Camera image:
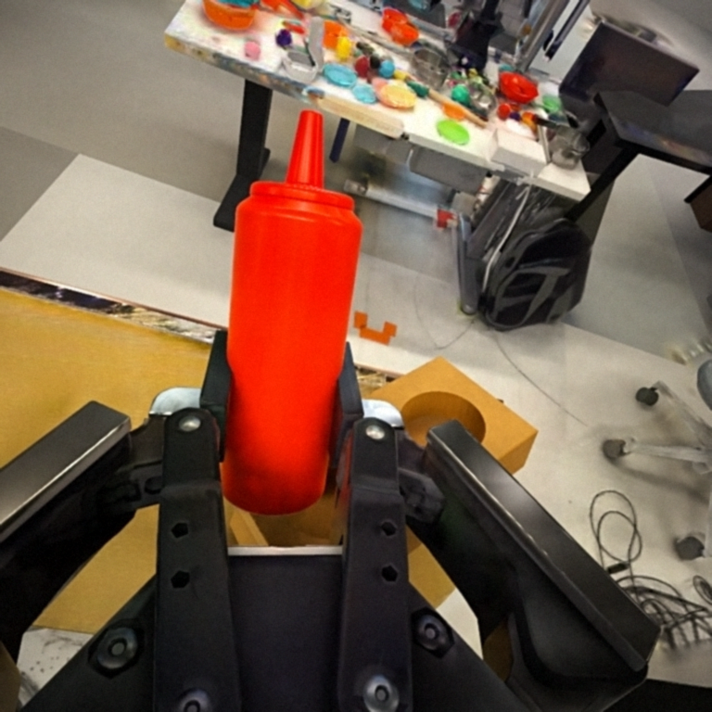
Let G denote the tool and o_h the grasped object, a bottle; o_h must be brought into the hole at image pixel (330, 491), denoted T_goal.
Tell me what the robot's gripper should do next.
Swing the bottle's rear end 14° to the left and 24° nearer to the camera, pivoting on its leading end. Move the bottle 19.2 mm to the right and 3.9 mm further from the camera. Then push it straight in.
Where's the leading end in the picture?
(272, 487)
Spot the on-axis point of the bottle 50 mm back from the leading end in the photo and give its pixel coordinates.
(287, 339)
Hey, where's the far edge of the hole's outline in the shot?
(322, 452)
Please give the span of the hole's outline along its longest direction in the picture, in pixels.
99 px
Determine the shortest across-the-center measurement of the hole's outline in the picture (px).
87 px
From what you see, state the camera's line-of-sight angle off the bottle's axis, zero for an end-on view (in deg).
58°
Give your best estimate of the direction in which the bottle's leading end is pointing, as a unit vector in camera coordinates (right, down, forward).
[-0.14, 0.96, 0.26]
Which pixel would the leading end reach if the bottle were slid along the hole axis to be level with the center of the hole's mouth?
(277, 511)
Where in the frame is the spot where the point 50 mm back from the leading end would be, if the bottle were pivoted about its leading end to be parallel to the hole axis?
(246, 376)
